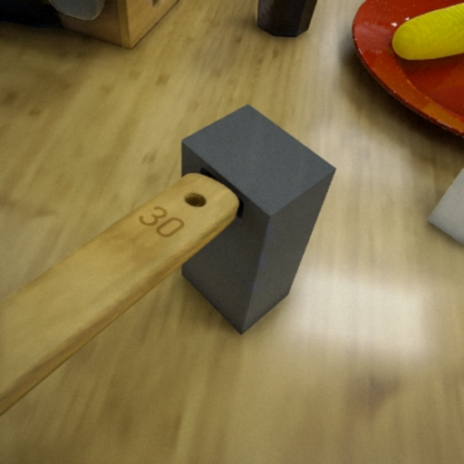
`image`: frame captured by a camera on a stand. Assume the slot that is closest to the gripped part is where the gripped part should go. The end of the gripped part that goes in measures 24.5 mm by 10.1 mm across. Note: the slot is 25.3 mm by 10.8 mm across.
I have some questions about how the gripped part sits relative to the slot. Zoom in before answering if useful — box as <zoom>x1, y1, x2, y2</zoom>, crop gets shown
<zoom>60, 30, 320, 290</zoom>
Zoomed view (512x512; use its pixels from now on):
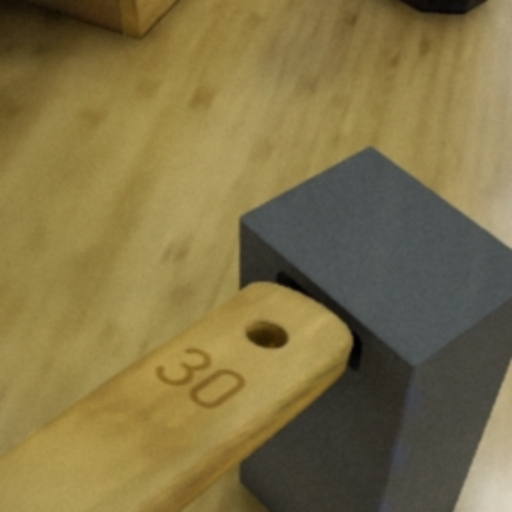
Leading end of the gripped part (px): (313, 315)
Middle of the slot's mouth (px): (317, 320)
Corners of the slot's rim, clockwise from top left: (277, 266), (363, 340), (357, 374), (275, 302)
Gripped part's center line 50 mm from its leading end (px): (141, 449)
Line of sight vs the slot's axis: 61°
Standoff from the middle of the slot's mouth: 2.3 mm
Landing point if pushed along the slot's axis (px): (321, 310)
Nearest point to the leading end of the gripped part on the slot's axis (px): (309, 325)
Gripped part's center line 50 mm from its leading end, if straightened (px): (99, 452)
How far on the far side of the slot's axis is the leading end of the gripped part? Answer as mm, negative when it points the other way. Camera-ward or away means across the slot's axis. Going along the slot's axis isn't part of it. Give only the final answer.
-3.7
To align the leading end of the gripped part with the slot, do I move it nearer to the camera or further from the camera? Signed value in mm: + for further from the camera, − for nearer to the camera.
3.7
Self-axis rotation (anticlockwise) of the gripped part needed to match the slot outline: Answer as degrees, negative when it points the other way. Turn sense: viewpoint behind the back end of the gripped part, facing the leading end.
0
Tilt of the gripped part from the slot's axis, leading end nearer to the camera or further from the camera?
Further
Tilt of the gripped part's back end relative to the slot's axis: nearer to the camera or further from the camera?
Nearer
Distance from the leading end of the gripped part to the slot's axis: 3.9 mm
